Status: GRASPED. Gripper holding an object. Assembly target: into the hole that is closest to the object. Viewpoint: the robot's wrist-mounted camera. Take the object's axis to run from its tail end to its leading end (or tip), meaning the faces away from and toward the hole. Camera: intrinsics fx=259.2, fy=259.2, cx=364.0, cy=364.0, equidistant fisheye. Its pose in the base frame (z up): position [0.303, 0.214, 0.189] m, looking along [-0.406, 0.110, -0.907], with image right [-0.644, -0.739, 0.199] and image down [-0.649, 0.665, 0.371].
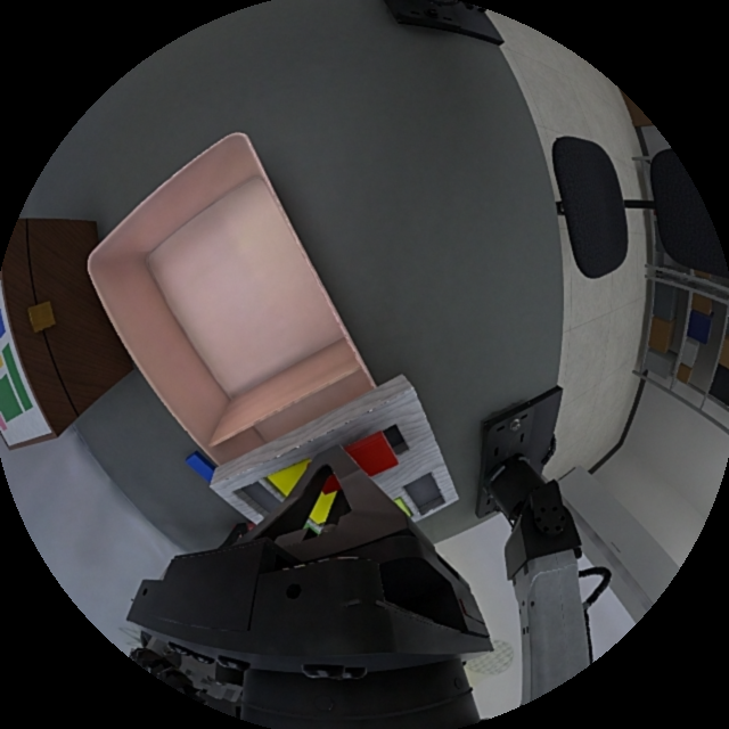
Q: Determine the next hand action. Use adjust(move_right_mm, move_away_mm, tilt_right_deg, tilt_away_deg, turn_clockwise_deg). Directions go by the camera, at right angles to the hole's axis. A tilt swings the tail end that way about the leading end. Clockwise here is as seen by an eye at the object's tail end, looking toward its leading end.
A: adjust(8.0, 4.9, 6, 9, 1)

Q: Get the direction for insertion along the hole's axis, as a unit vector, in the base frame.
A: [0.00, 0.00, -1.00]

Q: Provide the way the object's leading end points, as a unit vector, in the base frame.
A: [-0.18, -0.02, -0.98]

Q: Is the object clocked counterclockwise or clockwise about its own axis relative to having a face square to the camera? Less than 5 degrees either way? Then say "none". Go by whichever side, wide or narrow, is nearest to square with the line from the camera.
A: Counterclockwise

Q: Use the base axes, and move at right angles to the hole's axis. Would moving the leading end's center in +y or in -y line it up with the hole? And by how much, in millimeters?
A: -y, 4.4 mm
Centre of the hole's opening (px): (366, 456)
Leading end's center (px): (351, 460)
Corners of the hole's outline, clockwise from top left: (319, 462), (396, 423), (410, 449), (339, 484)
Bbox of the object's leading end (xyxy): [306, 429, 396, 487]
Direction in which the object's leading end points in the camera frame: [-0.07, -0.26, 0.96]
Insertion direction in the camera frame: [-0.20, -0.37, 0.91]
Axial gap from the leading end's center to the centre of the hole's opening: 5.2 mm
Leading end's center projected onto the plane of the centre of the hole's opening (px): (350, 454)
